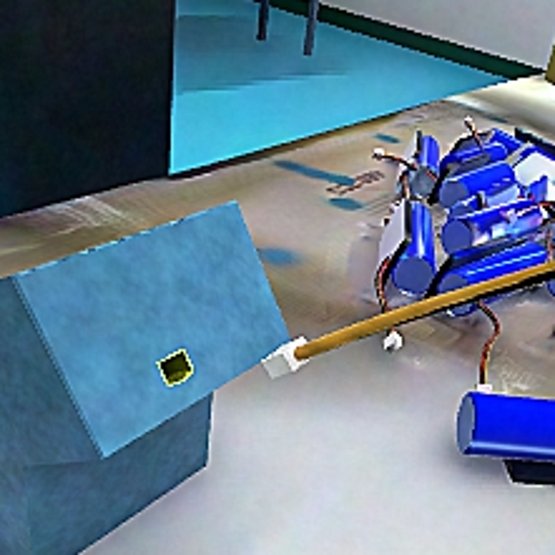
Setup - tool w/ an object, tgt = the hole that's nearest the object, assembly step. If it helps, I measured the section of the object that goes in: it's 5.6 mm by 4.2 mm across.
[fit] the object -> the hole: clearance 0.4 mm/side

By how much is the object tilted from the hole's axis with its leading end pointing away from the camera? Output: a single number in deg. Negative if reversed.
+4

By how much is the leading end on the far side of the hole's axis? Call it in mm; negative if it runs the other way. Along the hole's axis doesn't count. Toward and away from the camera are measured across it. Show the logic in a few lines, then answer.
Leading end at (277, 363), hole at (176, 368)
Gap along the axis ≈ 34.4 mm
Pushed straight in, it lands at (144, 386)
Its miss has a component of 34.6 px towards the camera
Scale that way ≈ 4.4 px/mm
Offset = 34.6 / 4.4 = 7.9 mm
Answer: -7.9

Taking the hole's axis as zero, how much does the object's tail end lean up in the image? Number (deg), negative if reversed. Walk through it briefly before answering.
Leading end at (277, 363)
30 mm back along its center line: (415, 288)
If it were straight, that would be at (437, 335)
The difference has a component of 49.4 px up in the image
At about 7.59 px/mm, that's 49.4 / 7.59 = 6.5 mm
Its tail end leans asin(6.5 / 30) = 13° that way, so its leading end points down in the image
Answer: +13

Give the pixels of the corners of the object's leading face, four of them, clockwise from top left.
(260, 362), (281, 346), (294, 364), (273, 380)

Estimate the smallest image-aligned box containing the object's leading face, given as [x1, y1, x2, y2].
[260, 346, 294, 380]

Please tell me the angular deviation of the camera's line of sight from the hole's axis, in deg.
38°

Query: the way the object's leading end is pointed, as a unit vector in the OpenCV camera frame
[-0.70, 0.30, 0.65]

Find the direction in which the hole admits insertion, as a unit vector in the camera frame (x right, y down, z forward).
[-0.80, 0.11, 0.59]
